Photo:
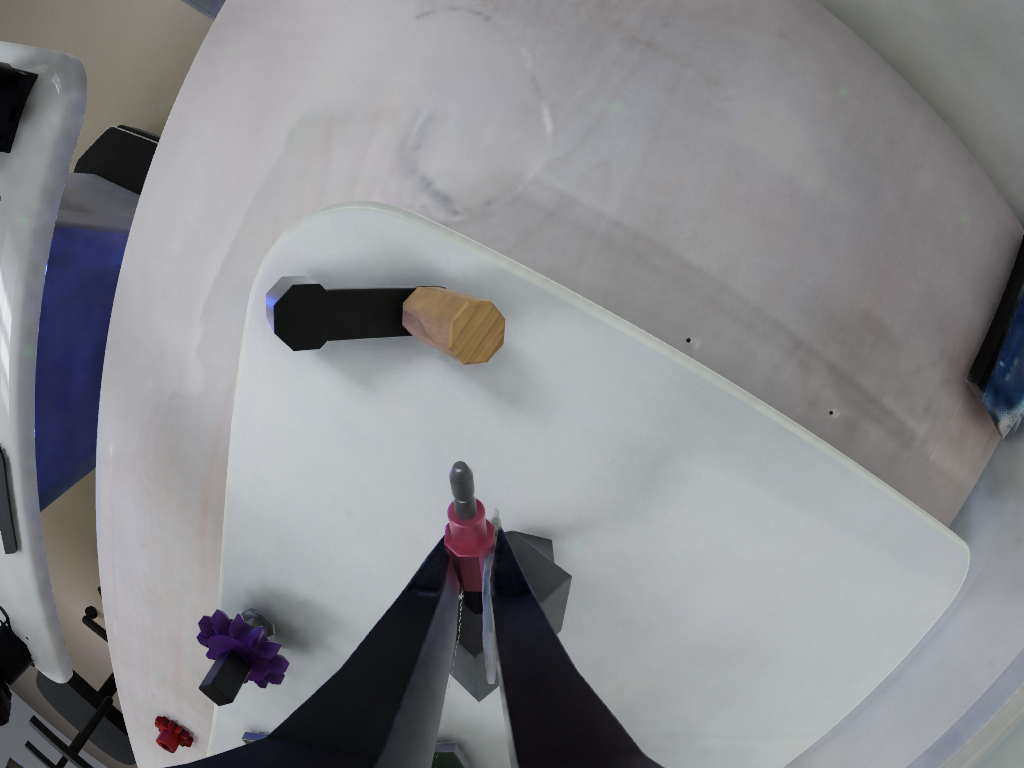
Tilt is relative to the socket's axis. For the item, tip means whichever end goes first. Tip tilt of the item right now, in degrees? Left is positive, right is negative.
-2°
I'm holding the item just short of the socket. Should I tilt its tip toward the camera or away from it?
Toward the camera.
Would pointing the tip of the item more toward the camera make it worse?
No
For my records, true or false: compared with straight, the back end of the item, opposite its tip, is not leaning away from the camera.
True
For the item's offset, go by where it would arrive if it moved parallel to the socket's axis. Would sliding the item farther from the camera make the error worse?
No
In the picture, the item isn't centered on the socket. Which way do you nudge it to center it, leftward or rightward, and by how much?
Rightward, 2.3 mm
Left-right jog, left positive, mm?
-2.3 mm
